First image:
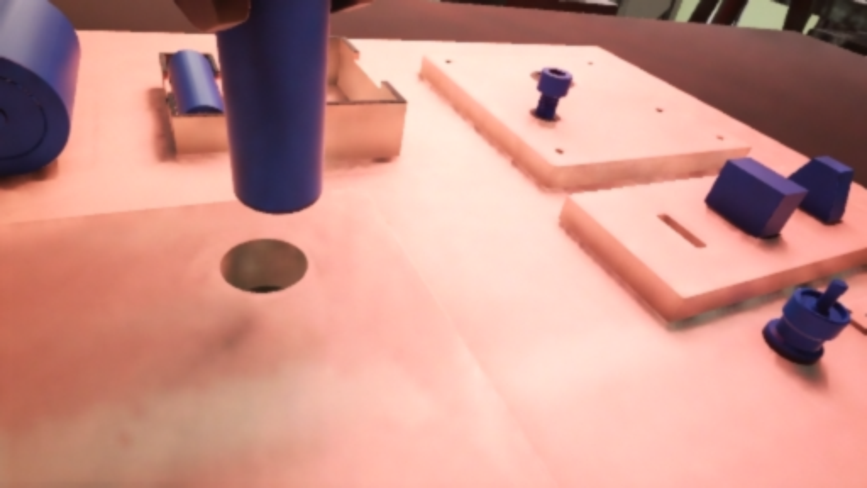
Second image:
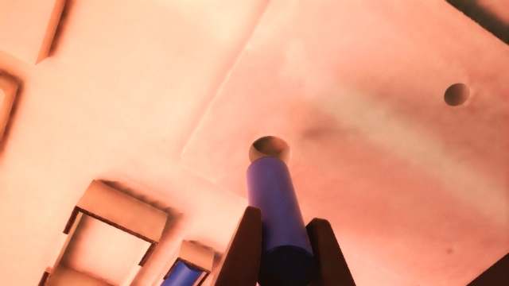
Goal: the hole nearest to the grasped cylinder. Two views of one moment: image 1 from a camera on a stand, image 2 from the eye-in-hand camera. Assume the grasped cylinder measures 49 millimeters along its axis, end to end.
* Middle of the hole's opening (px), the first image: (264, 263)
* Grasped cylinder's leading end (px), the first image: (278, 187)
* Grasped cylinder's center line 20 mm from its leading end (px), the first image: (275, 88)
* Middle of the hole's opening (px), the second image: (270, 154)
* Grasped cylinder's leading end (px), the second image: (267, 175)
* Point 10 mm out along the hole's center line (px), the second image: (269, 168)
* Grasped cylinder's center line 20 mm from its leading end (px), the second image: (273, 206)
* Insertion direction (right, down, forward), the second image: [0.05, -0.50, 0.87]
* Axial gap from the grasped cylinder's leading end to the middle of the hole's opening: 19.9 mm
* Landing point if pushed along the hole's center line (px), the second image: (268, 147)
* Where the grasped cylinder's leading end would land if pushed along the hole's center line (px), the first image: (279, 270)
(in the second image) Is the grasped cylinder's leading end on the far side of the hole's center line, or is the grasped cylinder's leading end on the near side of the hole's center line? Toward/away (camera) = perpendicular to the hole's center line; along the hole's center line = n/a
Near side
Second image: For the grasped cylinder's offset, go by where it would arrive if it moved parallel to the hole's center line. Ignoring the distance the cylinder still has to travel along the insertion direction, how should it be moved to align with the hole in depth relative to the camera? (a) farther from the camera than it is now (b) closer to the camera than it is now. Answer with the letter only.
a
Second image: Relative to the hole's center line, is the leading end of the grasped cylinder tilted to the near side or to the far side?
Far side
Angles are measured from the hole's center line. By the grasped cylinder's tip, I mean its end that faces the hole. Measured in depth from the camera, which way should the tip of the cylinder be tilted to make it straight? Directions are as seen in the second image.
Toward the camera
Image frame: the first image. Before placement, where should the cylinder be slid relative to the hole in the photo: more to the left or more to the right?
It should be slid more to the left.
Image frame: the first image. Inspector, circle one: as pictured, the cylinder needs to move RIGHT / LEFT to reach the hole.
Left
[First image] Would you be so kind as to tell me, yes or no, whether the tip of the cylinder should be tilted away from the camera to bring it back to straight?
No
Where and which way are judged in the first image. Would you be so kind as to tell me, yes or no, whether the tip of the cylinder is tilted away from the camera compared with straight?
Yes
